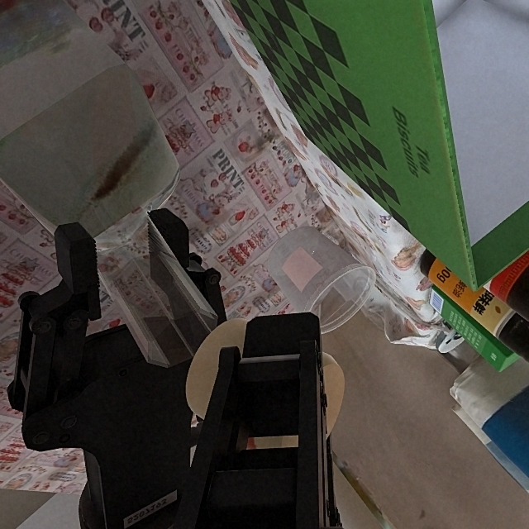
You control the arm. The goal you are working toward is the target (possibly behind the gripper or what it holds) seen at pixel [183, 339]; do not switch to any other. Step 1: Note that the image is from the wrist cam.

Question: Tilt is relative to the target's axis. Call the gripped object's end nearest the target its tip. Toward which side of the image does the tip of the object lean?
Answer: Left
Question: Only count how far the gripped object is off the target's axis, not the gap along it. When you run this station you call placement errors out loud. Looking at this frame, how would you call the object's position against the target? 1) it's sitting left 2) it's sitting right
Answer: 2
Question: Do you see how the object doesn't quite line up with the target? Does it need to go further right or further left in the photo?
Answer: It needs to go further left.
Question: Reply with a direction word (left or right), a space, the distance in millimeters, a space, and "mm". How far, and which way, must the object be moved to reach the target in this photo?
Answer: left 5.4 mm
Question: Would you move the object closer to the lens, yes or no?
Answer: Yes
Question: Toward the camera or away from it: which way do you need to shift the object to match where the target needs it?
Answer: Toward
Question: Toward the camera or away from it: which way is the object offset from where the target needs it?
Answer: Away
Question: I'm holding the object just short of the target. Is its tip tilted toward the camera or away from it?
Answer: Away from the camera.
